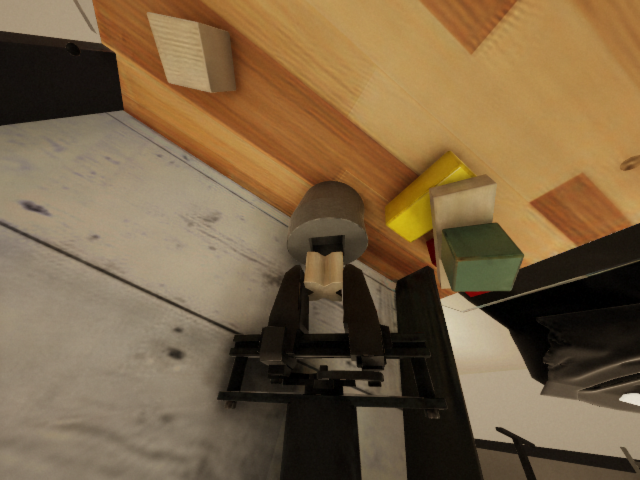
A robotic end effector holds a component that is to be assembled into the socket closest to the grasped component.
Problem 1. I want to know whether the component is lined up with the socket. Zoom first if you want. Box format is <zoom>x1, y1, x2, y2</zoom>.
<zoom>250, 200, 370, 320</zoom>
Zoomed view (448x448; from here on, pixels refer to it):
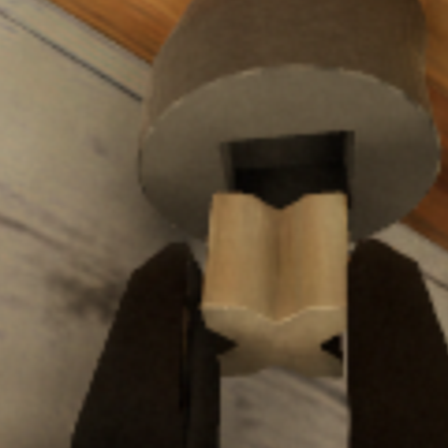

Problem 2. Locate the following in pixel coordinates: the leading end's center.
(279, 232)

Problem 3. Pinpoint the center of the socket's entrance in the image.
(289, 177)

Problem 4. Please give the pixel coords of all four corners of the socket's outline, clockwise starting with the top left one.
(217, 140), (354, 130), (352, 209), (233, 218)

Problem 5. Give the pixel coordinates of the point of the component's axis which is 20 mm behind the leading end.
(277, 322)

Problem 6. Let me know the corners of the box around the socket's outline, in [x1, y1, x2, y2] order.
[217, 130, 354, 218]

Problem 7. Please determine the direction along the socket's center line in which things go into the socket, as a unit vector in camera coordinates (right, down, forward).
[-0.03, -0.77, 0.64]

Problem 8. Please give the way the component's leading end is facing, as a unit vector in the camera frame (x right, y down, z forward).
[0.04, -0.71, 0.70]

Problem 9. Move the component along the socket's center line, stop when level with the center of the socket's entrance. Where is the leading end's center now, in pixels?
(275, 160)

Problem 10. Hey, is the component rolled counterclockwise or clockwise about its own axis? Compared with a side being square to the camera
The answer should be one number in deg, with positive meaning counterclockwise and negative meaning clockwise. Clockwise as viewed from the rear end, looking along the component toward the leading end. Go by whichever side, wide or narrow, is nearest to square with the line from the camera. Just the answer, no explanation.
1

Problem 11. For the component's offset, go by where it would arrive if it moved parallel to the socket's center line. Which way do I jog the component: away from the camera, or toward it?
away

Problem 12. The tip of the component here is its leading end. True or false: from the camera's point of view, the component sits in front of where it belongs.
True

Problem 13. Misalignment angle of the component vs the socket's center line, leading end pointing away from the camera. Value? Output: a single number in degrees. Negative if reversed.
5

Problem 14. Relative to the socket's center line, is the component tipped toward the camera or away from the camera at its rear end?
Toward

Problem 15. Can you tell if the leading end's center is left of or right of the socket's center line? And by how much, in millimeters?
Left, 3 mm

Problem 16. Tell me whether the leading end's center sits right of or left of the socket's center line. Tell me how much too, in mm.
Left, 3 mm
